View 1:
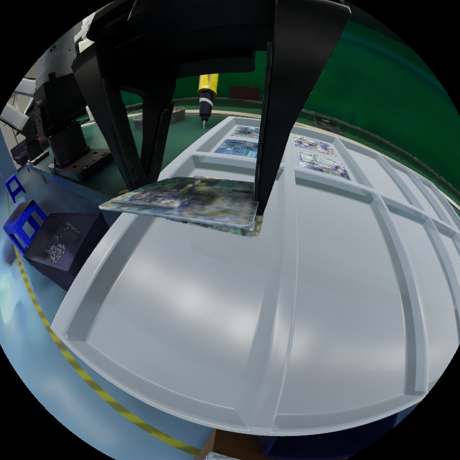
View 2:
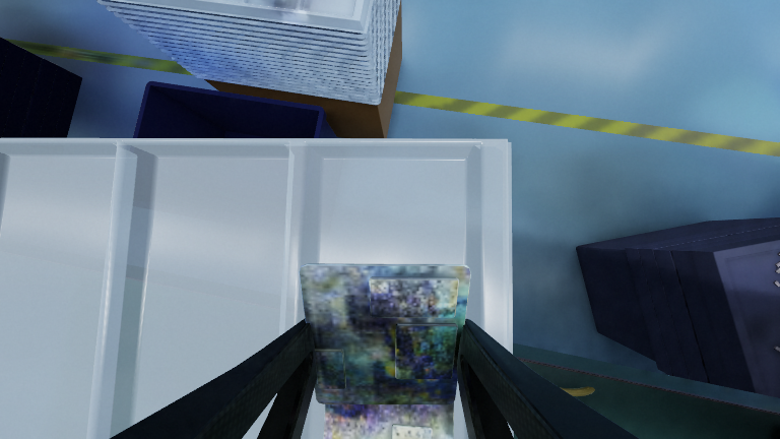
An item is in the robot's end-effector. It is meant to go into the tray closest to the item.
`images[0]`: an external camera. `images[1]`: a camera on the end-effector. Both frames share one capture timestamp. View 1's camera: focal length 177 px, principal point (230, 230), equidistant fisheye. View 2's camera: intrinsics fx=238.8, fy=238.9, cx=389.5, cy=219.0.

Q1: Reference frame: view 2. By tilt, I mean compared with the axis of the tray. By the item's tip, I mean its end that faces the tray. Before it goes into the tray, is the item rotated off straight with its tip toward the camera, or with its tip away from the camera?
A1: It's rotated with its tip toward the camera.

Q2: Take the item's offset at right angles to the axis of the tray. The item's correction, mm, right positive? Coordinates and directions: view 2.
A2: -1 mm

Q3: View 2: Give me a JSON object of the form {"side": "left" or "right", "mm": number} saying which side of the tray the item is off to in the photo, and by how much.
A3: {"side": "right", "mm": 1}

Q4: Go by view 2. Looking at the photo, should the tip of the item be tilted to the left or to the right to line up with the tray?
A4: To the right.

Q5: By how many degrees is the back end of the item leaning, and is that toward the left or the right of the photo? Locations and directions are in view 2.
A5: 7°, toward the right.

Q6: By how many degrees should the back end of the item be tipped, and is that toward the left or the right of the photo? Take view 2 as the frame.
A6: 7°, toward the left.
